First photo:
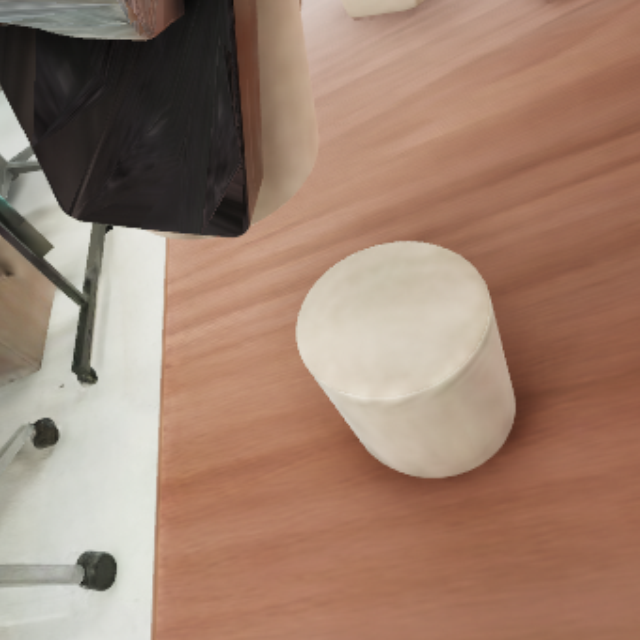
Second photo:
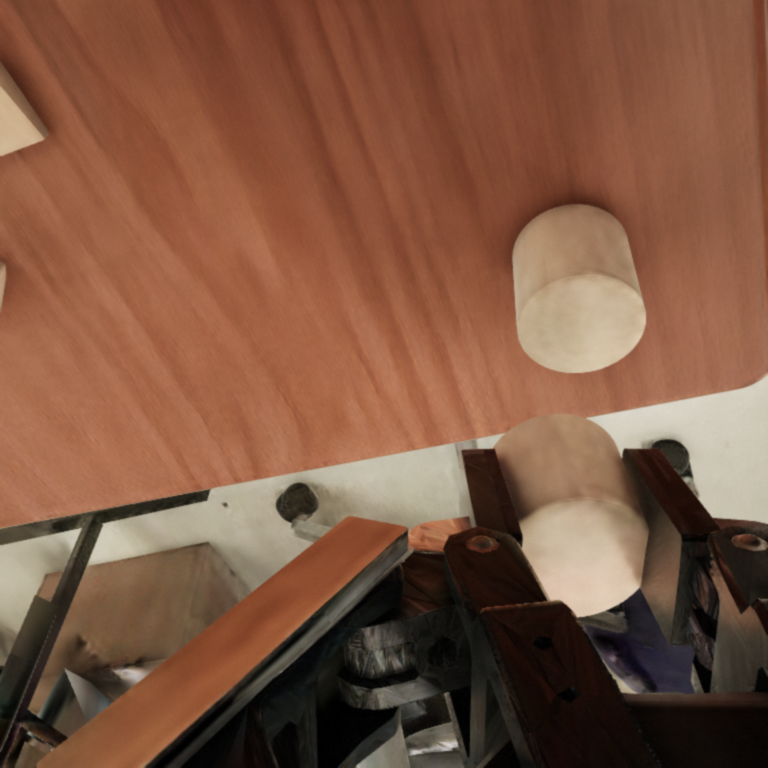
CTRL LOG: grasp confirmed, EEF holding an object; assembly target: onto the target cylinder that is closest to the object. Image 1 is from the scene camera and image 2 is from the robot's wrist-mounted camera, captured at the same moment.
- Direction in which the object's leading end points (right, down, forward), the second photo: [0.01, -0.48, 0.87]
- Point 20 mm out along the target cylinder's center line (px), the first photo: (342, 222)
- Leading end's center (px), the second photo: (551, 469)

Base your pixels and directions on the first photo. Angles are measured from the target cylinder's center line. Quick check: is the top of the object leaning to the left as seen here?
No.

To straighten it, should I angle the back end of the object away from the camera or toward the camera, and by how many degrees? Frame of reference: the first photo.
Away from the camera, 9.6 degrees
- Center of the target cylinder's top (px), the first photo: (384, 311)
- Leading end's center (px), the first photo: (213, 159)
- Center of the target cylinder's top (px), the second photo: (580, 327)

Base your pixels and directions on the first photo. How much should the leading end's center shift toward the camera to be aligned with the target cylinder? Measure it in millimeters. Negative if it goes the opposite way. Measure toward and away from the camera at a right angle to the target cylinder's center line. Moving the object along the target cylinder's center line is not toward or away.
+14

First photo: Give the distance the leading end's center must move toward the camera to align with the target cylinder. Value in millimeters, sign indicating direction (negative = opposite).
+14
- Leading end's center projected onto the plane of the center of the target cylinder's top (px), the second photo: (541, 378)
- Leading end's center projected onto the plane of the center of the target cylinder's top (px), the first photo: (293, 286)
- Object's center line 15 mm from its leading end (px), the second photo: (564, 513)
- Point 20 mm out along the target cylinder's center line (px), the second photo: (591, 387)
